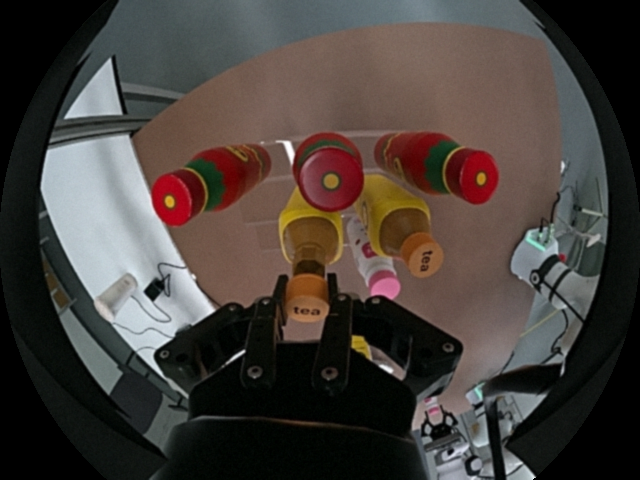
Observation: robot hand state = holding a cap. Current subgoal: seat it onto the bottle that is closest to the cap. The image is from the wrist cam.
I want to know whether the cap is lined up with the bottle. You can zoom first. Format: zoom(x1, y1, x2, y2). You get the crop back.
zoom(260, 220, 360, 320)
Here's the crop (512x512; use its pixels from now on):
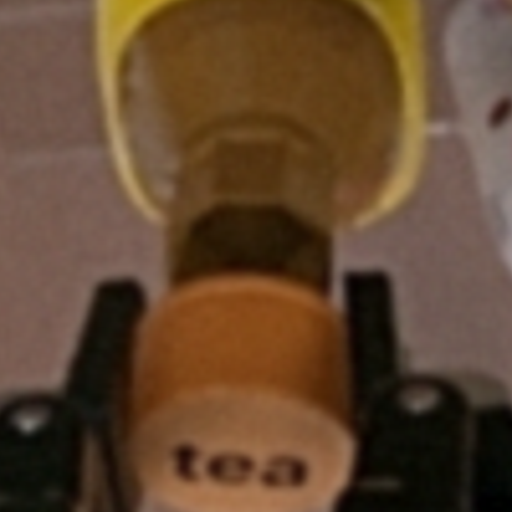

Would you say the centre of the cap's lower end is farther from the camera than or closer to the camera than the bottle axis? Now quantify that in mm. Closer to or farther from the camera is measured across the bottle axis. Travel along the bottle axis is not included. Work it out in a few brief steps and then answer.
Leading end at [245, 344], bottle at [248, 266]
Gap along the axis ≈ 7.3 mm
Pushed straight on, it lands at [247, 314]
Its miss has a component of 48.1 px farther from the camera
Scale that way ≈ 5.57 px/mm
Offset = 48.1 / 5.57 = 8.6 mm
Answer: Farther, 8.6 mm

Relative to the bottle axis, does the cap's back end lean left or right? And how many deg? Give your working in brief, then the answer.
Leading end at [245, 344]
20 mm back along its center line: [242, 459]
If it were straight, that would be at [238, 439]
The difference has a component of 5.5 px right
At about 7.73 px/mm, that's 5.5 / 7.73 = 0.7 mm
Its back end leans asin(0.7 / 20) = 2° that way, so its leading end points left
Answer: Right, 2°

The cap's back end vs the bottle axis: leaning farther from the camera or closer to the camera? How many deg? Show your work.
If it were straight, the cap would be seen about 38° from end-on
It's seen about 50° from end-on
Its back end leans 50 - 38 = 12° farther from the camera, so its leading end points closer to the camera
Answer: Farther, 12°

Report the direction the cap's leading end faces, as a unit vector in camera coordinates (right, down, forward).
[-0.02, -0.61, 0.80]

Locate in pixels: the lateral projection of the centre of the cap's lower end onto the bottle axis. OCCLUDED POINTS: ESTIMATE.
[246, 295]
